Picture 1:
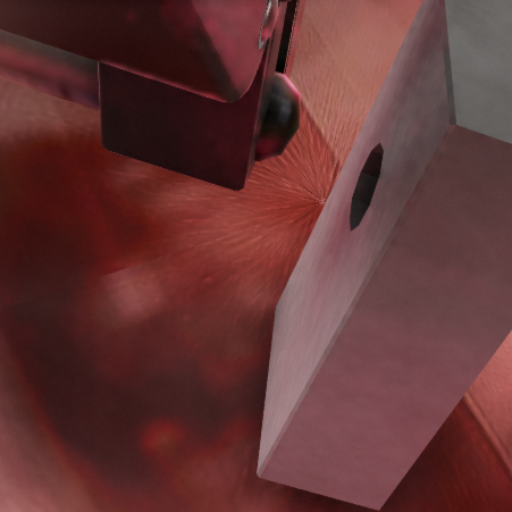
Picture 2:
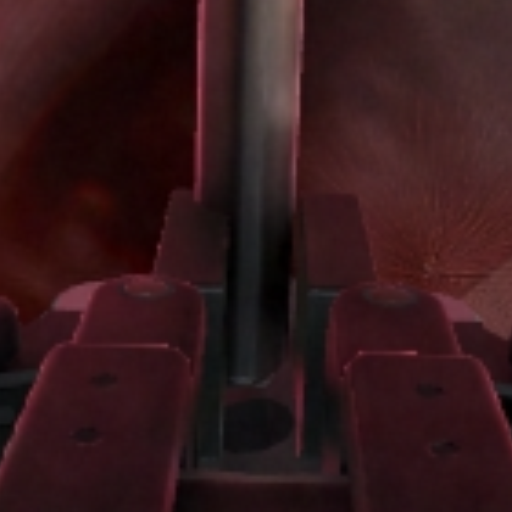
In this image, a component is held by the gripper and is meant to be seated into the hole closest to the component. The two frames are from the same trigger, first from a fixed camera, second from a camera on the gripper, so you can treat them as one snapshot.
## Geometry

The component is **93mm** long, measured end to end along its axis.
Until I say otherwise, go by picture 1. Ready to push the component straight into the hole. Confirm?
No. Swing the component's rear end 13° nearer to the camera, pivoting on its leading end. Move the component 5 mm toward the bottom of the picture and 6 mm further from the camera. Then slide it straight in.
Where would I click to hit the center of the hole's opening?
(365, 187)
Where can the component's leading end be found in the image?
(299, 127)
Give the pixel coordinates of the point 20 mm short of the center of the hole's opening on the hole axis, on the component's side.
(241, 146)
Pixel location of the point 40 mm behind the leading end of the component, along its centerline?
(40, 44)
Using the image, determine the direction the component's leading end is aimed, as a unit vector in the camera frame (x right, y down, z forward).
[0.95, 0.32, -0.06]
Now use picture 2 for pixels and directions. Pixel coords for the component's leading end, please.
(239, 384)
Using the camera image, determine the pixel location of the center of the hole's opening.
(249, 424)
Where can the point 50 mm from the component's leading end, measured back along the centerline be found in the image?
(250, 27)
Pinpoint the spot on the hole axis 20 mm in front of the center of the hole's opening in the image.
(234, 314)
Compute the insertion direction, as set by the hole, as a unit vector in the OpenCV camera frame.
[0.10, 0.84, 0.54]
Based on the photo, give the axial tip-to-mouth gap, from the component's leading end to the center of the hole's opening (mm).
13 mm
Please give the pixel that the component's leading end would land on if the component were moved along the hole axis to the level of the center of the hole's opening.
(249, 457)
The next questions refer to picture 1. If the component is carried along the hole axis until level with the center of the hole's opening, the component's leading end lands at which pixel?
(385, 156)
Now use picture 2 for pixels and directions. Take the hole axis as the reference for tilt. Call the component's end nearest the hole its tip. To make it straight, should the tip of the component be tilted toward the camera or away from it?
The tip should be tilted 9° away from the camera.
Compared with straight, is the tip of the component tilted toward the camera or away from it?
The tip is tilted 9° toward the camera.
